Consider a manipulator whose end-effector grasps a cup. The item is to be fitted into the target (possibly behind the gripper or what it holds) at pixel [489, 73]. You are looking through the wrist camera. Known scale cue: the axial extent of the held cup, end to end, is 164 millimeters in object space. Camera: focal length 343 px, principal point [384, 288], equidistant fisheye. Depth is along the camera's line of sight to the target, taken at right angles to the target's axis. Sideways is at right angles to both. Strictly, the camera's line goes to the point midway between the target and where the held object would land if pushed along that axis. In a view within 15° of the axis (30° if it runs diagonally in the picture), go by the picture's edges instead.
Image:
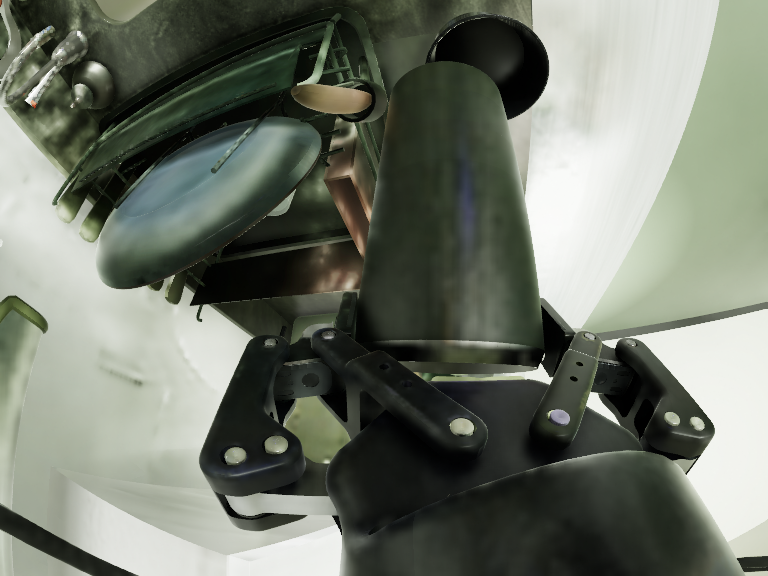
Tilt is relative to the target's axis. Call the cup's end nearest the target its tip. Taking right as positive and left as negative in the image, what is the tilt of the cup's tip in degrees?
8°

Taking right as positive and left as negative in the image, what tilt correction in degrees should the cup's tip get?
-8°

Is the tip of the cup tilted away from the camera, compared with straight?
No

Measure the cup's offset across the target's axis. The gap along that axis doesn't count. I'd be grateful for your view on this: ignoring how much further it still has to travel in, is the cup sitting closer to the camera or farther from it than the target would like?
farther

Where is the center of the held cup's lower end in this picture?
[445, 104]

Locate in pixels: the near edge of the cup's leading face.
[424, 63]

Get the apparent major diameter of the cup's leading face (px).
112

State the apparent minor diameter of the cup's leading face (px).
80

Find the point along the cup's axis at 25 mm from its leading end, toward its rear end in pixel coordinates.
[447, 132]

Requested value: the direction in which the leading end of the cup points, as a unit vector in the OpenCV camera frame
[0.06, -0.95, 0.30]

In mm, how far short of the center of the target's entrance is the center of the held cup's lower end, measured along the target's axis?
22.2 mm

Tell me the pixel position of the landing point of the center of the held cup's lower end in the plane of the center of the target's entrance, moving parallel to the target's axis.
[442, 89]
